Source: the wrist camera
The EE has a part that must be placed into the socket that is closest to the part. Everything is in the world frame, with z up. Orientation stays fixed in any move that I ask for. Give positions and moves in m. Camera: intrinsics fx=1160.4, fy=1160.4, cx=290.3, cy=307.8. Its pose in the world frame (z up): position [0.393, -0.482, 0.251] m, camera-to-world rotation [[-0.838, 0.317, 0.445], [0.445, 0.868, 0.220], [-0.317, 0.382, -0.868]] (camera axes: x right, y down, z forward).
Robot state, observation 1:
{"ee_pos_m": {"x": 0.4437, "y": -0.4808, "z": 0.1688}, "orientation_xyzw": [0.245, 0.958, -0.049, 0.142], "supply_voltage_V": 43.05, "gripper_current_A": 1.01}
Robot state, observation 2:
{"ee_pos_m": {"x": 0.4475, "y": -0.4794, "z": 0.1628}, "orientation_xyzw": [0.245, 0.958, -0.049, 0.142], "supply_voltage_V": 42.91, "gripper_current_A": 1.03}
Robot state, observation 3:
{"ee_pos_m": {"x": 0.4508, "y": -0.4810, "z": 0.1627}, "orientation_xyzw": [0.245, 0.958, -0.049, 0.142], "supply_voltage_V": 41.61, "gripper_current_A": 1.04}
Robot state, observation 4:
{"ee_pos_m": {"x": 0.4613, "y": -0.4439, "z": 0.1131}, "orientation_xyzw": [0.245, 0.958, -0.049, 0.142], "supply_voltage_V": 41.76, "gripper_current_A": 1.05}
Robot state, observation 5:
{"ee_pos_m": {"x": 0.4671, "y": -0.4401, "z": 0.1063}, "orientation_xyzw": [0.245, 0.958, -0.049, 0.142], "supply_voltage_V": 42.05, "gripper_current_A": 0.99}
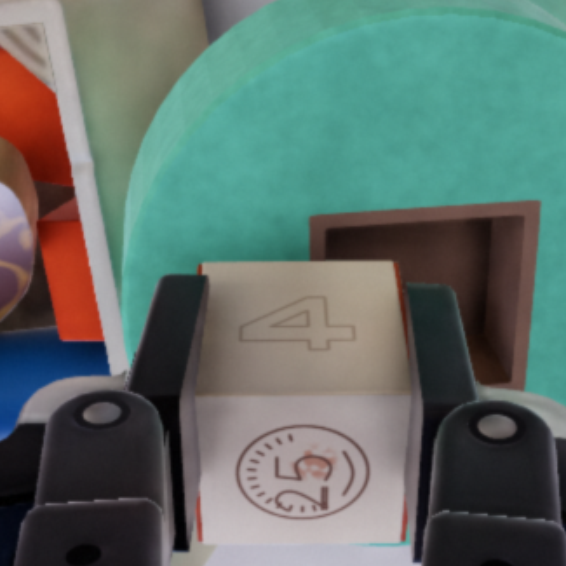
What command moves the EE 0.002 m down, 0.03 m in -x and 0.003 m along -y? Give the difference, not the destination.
{"x": -0.0300, "y": -0.0030, "z": -0.0020}
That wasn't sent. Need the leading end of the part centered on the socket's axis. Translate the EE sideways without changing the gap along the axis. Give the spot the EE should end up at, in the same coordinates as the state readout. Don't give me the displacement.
{"x": 0.4503, "y": -0.4300, "z": 0.0971}
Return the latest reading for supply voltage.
42.05 V
